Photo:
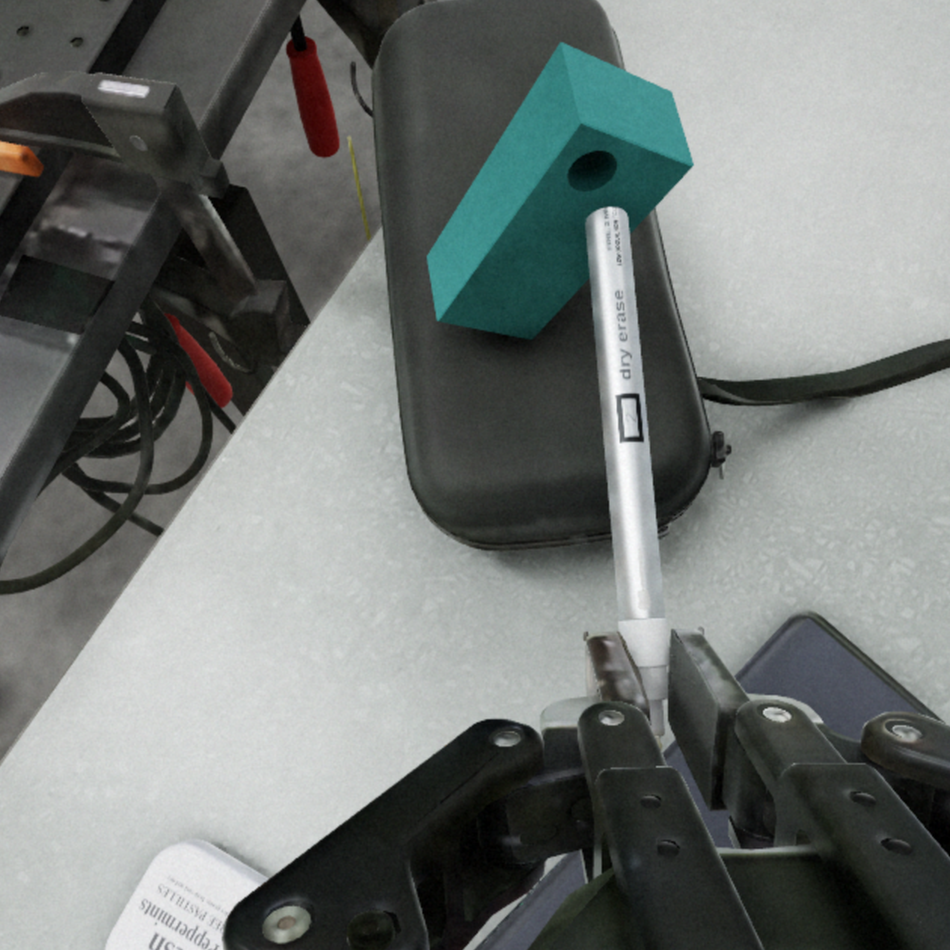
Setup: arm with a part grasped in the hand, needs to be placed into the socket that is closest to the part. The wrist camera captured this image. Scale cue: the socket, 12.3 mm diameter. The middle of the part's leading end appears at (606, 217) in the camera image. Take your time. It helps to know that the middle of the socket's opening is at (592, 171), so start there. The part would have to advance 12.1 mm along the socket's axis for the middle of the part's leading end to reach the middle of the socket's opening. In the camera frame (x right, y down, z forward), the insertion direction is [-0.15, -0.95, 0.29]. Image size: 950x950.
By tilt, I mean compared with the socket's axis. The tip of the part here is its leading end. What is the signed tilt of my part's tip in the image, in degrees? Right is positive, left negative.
8°
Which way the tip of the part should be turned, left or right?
It should be turned to the left.
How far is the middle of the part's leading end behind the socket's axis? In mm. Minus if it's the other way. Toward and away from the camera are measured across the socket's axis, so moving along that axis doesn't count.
3
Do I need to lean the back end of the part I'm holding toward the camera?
Yes.
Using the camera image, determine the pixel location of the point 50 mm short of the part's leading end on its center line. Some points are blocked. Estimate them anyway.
(624, 414)
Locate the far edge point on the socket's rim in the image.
(596, 189)
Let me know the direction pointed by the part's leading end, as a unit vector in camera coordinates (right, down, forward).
[-0.06, -0.99, 0.12]
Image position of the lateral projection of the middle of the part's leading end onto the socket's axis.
(602, 211)
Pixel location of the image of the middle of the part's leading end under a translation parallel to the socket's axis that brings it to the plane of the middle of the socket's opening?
(596, 178)
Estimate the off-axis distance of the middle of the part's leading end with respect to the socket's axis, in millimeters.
3 mm
